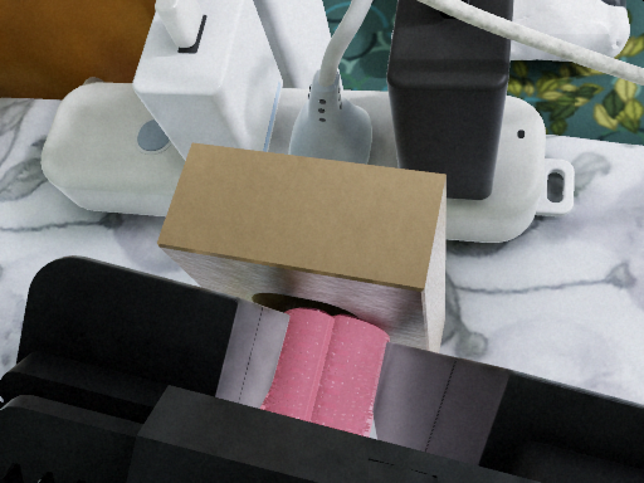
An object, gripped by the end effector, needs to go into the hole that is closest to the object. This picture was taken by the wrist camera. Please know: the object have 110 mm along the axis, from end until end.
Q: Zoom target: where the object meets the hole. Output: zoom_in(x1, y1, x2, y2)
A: zoom_in(190, 173, 500, 483)
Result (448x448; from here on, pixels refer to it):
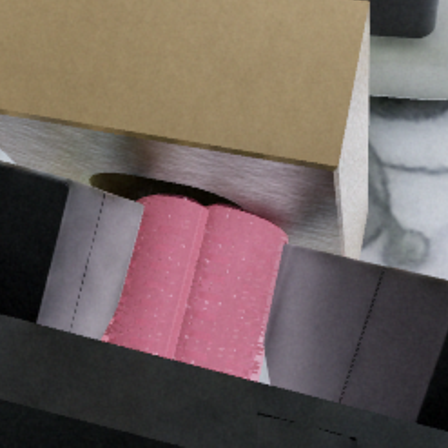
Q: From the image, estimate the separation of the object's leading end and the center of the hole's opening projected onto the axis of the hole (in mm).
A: 1 mm
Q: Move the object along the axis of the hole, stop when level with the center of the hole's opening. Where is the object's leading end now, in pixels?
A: x=213, y=214
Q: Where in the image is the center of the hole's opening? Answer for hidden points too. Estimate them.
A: x=169, y=201
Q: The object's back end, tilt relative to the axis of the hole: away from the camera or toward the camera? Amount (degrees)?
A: Toward, 1°
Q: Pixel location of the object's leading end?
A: x=212, y=217
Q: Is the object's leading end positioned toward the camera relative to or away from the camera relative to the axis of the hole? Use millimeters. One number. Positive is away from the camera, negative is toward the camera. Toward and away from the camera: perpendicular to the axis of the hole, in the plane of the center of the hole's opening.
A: 2
